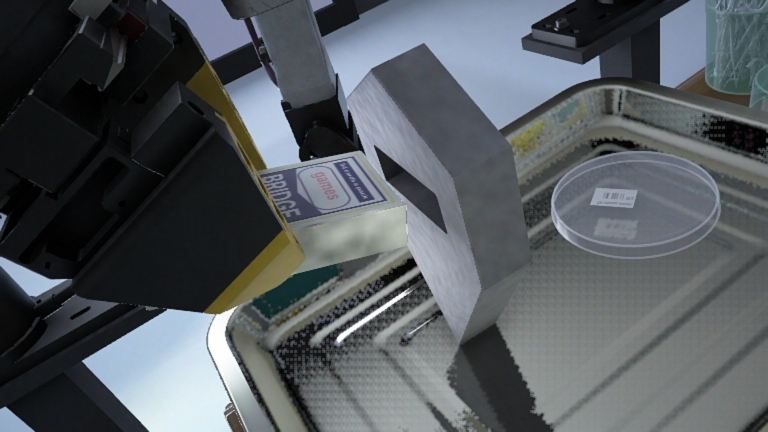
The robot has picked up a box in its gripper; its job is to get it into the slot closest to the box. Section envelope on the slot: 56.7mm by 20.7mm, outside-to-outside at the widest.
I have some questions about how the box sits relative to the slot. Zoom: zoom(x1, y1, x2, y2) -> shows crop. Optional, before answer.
zoom(270, 80, 500, 310)
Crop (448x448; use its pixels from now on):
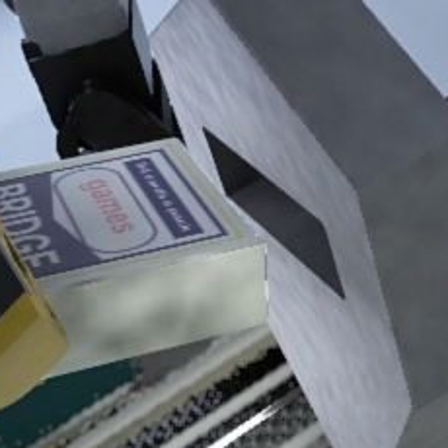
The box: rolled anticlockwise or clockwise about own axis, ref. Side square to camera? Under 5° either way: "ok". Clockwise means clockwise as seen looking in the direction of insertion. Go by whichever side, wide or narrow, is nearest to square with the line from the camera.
Clockwise
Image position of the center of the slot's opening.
[268, 207]
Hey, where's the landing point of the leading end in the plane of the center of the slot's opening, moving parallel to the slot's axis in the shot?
[265, 198]
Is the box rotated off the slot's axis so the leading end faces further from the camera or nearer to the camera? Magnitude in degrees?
3° further
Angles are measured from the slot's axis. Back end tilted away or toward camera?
toward
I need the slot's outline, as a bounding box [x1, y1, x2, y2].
[200, 124, 346, 302]
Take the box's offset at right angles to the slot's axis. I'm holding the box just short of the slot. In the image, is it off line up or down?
up
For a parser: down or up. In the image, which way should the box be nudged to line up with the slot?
down
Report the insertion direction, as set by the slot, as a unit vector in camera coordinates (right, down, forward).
[0.86, -0.47, 0.21]
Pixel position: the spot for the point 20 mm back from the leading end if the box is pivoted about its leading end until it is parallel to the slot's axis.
[140, 266]
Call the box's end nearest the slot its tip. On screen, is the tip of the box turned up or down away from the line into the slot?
down
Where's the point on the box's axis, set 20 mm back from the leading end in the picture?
[132, 242]
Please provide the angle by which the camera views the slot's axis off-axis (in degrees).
74
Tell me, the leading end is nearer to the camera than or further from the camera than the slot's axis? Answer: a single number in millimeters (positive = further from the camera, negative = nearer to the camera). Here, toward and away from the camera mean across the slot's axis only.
-1
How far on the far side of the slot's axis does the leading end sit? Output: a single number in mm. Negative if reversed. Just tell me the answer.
-1
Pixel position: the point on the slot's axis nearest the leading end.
[224, 231]
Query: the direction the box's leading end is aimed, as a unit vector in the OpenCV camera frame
[0.94, -0.22, 0.26]
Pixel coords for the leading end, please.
[221, 222]
